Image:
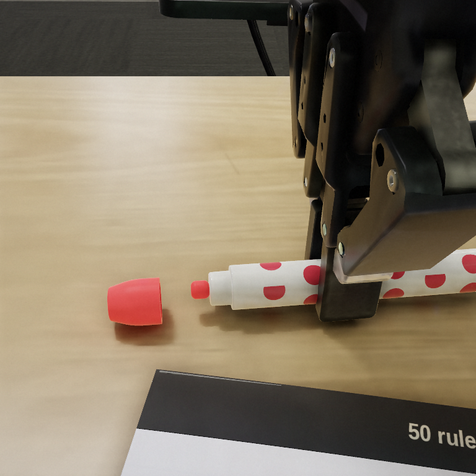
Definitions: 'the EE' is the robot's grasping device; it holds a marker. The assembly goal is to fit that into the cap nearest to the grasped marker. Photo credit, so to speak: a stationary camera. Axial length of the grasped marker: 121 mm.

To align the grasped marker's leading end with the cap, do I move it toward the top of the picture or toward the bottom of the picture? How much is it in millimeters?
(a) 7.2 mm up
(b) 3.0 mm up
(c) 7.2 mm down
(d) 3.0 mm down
d
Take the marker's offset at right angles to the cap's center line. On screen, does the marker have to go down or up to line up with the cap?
Down
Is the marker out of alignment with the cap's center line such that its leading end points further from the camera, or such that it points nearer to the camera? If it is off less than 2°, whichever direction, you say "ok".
ok
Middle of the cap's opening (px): (160, 300)
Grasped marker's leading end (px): (190, 290)
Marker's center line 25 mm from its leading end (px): (256, 285)
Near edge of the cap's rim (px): (159, 300)
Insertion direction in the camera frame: [-0.99, 0.06, -0.10]
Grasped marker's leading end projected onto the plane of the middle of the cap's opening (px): (160, 292)
